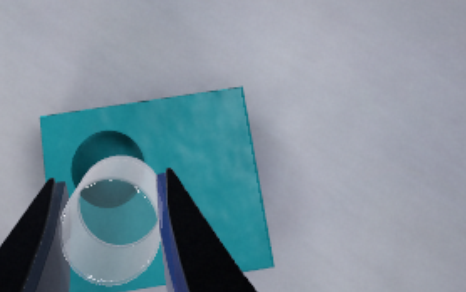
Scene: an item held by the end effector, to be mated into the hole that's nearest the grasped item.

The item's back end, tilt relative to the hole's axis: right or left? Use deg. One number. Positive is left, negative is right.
1.0
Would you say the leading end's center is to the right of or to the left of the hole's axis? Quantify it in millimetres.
5.6 mm right
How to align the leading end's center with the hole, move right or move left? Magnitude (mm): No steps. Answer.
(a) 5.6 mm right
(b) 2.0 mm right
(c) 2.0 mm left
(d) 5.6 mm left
d
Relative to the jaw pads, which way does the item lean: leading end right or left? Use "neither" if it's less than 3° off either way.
neither
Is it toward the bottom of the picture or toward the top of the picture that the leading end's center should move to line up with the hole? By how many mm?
3.9 mm up
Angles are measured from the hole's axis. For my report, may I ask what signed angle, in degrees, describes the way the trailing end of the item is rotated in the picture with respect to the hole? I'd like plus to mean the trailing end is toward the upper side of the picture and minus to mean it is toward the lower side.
-2.7°
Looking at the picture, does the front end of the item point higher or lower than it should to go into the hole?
higher
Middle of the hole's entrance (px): [108, 168]
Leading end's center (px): [120, 201]
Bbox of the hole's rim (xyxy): [71, 130, 145, 207]
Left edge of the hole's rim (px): [71, 168]
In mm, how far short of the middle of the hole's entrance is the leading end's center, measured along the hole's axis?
Can't tell exactly when looking along the axis: roughly 19 to 36 mm. A side view would settle it.
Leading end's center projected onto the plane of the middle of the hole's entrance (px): [126, 182]
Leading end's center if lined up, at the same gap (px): [97, 183]
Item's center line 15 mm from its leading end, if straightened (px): [116, 213]
